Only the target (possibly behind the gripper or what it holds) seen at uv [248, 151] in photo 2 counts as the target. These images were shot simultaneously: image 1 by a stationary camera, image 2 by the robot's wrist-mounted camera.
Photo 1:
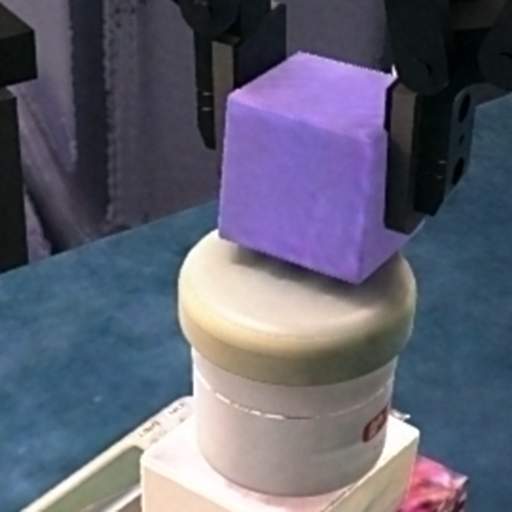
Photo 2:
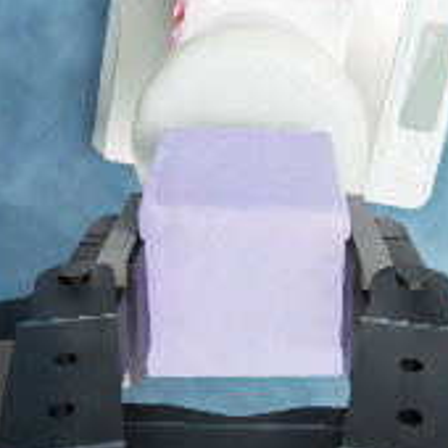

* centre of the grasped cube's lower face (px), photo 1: (320, 233)
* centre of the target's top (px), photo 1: (298, 264)
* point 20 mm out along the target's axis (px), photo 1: (302, 189)
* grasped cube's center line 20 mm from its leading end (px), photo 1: (328, 154)
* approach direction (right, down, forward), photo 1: [-0.04, 0.79, 0.62]
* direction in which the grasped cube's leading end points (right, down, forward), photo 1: [-0.09, 0.84, 0.54]
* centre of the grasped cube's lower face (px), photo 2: (247, 198)
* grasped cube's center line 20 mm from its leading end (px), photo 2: (246, 250)
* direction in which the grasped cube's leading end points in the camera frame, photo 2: [0.04, -0.34, 0.94]
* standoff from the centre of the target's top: 3 mm
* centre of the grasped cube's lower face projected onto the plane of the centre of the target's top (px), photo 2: (247, 192)
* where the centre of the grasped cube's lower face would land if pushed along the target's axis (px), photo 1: (319, 245)

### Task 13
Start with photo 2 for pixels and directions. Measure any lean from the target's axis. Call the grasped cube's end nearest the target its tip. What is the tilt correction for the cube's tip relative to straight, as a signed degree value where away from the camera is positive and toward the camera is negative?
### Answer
+6°

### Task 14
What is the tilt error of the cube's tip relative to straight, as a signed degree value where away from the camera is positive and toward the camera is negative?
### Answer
-6°

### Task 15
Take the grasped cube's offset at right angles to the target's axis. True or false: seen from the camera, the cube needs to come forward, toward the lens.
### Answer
True

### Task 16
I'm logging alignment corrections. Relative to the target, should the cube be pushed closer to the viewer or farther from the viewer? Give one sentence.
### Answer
It should be pushed closer to the viewer.

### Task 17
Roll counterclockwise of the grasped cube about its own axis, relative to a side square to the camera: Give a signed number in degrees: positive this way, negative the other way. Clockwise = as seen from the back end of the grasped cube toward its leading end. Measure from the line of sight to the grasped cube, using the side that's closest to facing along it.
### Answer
2

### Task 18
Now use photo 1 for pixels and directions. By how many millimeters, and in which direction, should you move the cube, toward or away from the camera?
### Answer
9 mm toward the camera
